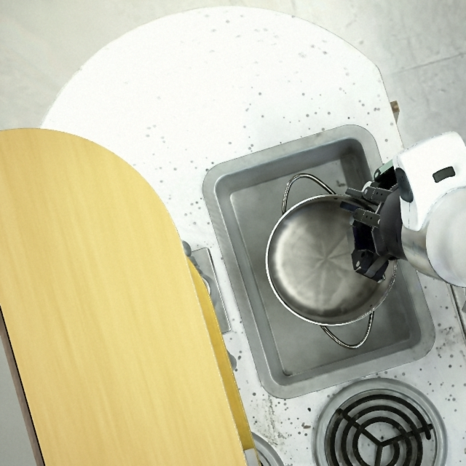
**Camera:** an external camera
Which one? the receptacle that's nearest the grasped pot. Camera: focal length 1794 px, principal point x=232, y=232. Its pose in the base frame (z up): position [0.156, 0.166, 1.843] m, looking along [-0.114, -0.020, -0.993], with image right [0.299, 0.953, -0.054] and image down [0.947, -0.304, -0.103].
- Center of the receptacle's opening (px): x=317, y=260
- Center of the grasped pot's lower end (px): x=326, y=258
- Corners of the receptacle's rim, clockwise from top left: x=211, y=179, x=358, y=133, x=425, y=342, x=276, y=388
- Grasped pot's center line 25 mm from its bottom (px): x=328, y=259
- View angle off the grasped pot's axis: 5.0°
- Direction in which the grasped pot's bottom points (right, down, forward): [-0.03, -0.01, 1.00]

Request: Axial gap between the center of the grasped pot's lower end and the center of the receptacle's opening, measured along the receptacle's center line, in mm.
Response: Unclear from nearly end-on: probably 0 to 79 mm. A look from the side would help.
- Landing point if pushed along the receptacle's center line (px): x=326, y=261
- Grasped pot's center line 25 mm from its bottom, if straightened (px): x=326, y=256

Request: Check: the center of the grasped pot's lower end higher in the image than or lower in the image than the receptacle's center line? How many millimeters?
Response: 1.4 mm lower

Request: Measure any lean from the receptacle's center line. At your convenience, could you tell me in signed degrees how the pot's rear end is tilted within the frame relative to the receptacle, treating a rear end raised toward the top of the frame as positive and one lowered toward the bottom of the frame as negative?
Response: -6.4°

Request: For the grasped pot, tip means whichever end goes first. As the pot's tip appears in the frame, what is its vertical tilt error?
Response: Tip tilted up

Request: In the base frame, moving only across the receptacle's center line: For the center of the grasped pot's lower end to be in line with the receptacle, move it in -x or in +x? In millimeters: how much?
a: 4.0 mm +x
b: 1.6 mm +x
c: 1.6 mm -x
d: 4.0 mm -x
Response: d

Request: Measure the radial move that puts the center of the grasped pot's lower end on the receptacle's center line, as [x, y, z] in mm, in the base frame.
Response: [-4.0, -8.0, 0.0]

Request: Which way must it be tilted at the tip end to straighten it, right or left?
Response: right

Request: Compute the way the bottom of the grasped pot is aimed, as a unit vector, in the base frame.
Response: [-0.13, -0.05, -0.99]

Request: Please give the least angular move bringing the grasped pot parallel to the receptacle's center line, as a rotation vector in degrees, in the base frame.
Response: [3, -8, 0]
